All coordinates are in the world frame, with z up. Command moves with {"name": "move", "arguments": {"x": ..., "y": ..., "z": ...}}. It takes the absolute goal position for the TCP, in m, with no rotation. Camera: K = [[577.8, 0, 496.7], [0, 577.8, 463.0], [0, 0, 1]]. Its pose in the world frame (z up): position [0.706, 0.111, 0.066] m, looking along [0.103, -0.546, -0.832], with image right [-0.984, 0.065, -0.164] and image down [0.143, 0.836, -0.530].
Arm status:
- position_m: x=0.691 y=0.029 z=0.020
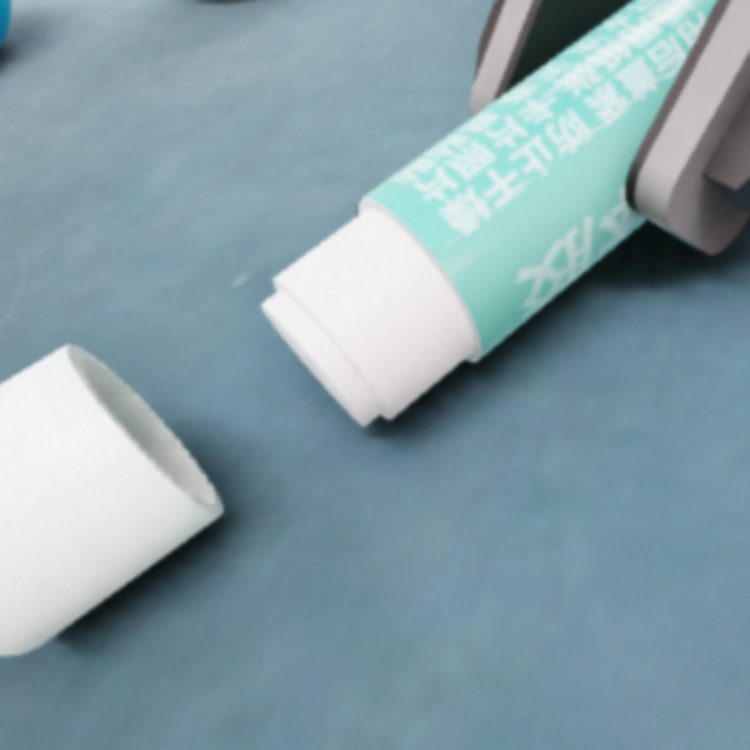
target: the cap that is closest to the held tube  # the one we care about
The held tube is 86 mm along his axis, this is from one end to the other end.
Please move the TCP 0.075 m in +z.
{"name": "move", "arguments": {"x": 0.691, "y": 0.029, "z": 0.095}}
